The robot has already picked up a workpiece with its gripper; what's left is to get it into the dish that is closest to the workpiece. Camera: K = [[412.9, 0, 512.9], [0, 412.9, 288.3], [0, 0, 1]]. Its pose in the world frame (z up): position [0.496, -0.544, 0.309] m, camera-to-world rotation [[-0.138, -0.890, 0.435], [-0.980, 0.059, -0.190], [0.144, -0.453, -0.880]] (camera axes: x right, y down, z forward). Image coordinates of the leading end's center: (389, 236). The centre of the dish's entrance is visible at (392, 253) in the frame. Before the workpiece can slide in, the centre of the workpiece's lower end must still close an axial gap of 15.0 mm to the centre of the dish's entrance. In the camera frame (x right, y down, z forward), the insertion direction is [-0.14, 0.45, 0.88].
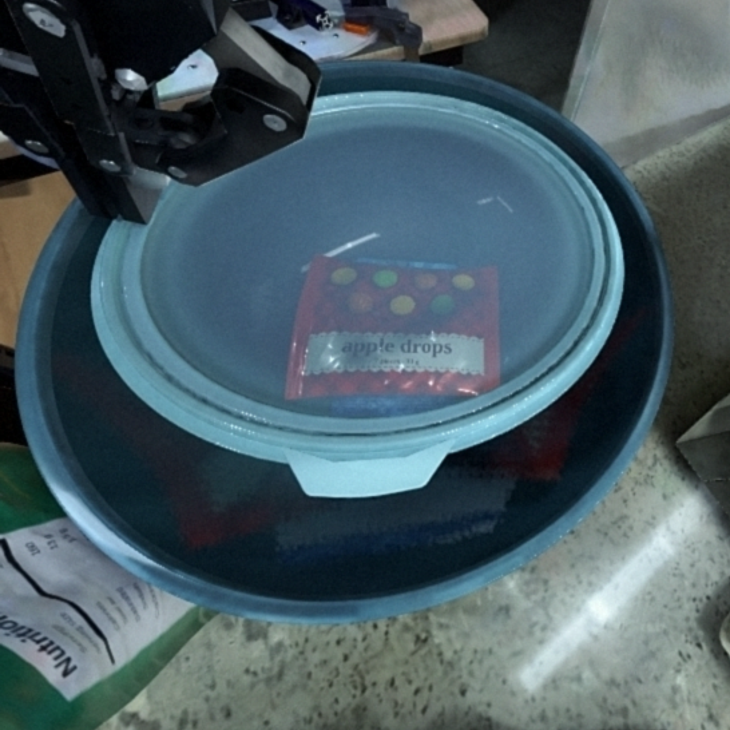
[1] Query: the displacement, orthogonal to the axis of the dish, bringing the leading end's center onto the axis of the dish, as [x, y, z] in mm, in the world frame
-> [0.1, 0.1, 0.0]

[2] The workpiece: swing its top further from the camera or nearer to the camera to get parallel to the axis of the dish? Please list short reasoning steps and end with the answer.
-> If it were straight, the workpiece would be seen about 35° from end-on
It's seen about 45° from end-on
Its top leans 45 - 35 = 10° further from the camera, so its leading end points nearer to the camera
Answer: nearer

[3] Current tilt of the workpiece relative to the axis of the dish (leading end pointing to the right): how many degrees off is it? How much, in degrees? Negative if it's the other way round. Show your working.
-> Leading end at (389, 236)
10 mm back along its center line: (386, 220)
If it were straight, that would be at (386, 224)
The difference has a component of 1.2 px to the right
At about 2.28 px/mm, that's 1.2 / 2.28 = 0.5 mm
Its top leans asin(0.5 / 10) = 3° that way, so its leading end points to the left
Answer: -3

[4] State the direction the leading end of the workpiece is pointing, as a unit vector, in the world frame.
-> [-0.19, 0.02, -0.98]

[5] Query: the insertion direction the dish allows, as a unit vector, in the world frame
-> [0.00, 0.00, -1.00]

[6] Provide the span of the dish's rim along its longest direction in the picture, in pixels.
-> 625 px

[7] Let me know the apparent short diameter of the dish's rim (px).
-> 521 px

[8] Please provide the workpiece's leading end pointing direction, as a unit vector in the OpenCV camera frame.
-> [-0.14, 0.61, 0.78]

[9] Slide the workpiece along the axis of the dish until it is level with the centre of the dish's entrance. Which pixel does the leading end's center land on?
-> (392, 253)

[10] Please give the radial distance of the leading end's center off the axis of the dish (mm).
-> 0.2 mm
